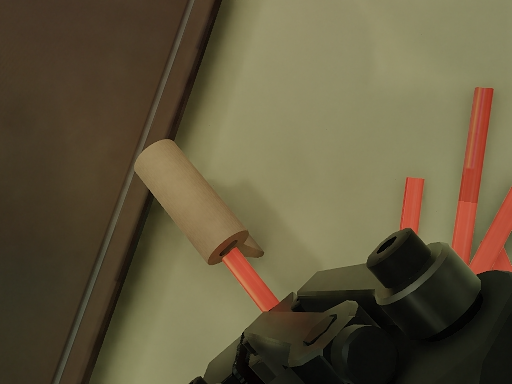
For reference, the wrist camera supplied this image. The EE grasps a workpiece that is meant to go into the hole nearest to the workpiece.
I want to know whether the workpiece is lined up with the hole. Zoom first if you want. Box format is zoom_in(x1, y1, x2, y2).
zoom_in(210, 210, 310, 310)
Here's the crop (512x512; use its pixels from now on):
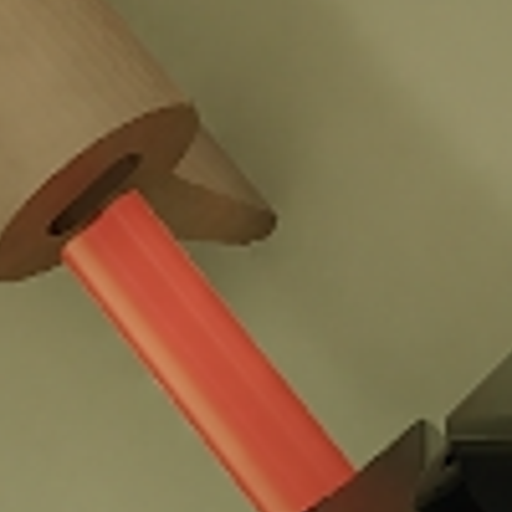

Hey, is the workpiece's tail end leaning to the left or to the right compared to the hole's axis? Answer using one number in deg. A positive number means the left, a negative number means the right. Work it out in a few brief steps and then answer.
Leading end at (99, 224)
20 mm back along its center line: (287, 466)
If it were straight, that would be at (291, 463)
The difference has a component of 4.8 px to the left
At about 16.16 px/mm, that's 4.8 / 16.16 = 0.3 mm
Its tail end leans asin(0.3 / 20) = 1° that way, so its leading end points to the right
Answer: 1

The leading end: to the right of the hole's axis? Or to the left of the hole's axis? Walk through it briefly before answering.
Leading end at (99, 224), hole at (94, 194)
Gap along the axis ≈ 1.9 mm
Pushed straight in, it lands at (81, 202)
Its miss has a component of 15.2 px to the left
Scale that way ≈ 15.47 px/mm
Offset = 15.2 / 15.47 = 1.0 mm
Answer: Left

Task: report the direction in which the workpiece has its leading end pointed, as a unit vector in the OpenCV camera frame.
[-0.60, -0.71, 0.35]

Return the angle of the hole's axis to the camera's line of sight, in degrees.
72 degrees
